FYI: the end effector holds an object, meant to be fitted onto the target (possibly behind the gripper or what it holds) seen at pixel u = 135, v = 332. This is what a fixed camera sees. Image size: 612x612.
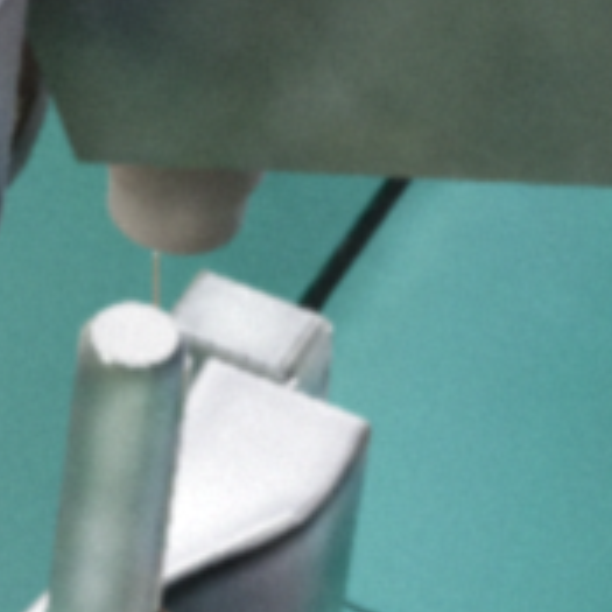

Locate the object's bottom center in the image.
[176, 206]
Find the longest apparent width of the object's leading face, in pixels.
140
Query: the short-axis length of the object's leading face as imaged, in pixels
97
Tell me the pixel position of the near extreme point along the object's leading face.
[169, 255]
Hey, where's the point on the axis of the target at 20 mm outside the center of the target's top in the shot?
[163, 112]
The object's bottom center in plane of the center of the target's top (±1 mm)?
no
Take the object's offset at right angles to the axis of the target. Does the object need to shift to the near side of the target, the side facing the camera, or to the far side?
far
